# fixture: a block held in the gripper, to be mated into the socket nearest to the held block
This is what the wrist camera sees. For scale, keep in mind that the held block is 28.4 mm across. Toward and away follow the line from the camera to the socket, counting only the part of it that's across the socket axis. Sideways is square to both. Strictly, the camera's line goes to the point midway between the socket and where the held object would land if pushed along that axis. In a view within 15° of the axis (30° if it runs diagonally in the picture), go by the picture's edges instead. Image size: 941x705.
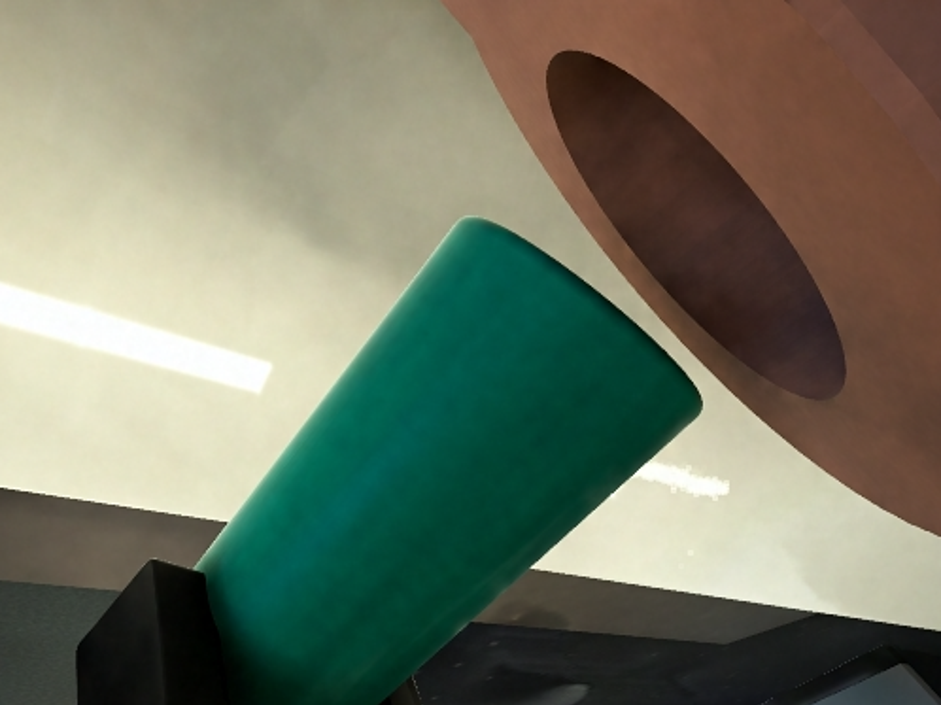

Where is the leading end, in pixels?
[580, 310]

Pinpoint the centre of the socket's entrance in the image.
[679, 237]

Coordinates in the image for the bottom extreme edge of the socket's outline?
[813, 400]

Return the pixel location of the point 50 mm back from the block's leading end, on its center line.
[273, 644]

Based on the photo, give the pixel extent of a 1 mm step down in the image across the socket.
13.2

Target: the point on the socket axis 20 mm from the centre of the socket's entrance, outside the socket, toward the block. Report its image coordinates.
[461, 412]

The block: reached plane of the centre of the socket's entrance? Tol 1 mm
no

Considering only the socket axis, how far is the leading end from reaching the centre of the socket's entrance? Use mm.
7.2 mm

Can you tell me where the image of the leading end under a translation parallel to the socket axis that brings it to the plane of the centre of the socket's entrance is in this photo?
[655, 249]

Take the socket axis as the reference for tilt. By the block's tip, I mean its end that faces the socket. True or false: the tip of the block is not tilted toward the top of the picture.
False

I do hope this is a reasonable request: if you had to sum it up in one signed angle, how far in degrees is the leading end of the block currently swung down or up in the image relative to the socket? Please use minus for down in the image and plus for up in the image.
+10°

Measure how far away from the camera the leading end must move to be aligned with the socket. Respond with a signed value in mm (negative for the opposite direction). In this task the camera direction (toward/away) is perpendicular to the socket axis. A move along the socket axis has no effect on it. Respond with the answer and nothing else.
-8.2

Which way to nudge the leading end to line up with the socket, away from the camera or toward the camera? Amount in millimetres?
toward, 8.2 mm

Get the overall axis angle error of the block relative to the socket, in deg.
10°
